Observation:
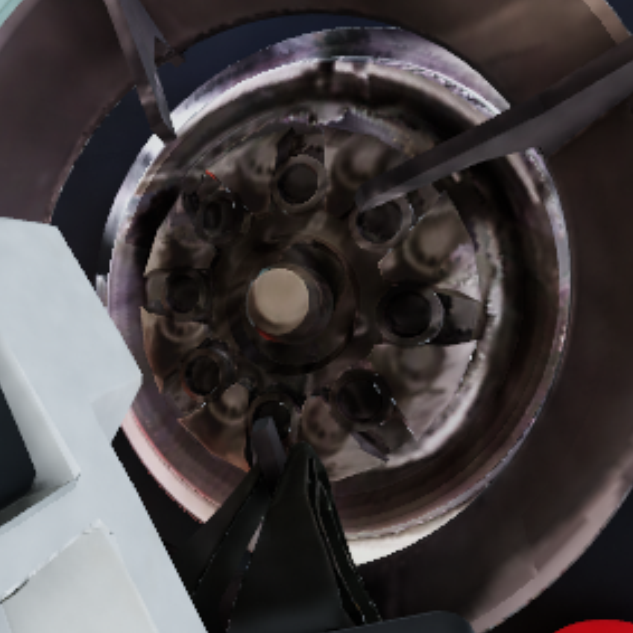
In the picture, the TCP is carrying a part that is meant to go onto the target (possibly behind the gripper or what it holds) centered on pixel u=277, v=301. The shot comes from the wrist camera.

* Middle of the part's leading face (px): (262, 291)
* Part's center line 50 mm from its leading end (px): (202, 267)
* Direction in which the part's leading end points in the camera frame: [0.36, 0.06, 0.93]
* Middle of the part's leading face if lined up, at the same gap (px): (267, 299)
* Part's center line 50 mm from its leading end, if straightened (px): (196, 274)
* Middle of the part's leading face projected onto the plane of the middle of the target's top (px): (271, 293)
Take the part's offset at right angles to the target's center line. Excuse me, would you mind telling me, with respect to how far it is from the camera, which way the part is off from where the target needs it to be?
Too far from the camera
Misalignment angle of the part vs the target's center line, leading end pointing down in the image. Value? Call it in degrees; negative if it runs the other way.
+3
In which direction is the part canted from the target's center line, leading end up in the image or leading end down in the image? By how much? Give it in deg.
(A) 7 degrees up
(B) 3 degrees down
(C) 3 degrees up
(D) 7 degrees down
B
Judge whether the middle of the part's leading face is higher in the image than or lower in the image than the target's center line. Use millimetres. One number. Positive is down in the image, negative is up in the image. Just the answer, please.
-2.5
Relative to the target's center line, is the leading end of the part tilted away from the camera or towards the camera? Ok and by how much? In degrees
Away, 2 degrees
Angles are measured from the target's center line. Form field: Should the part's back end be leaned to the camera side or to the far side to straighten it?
The back end should be leaned 2° to the far side.
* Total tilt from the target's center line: 3 degrees
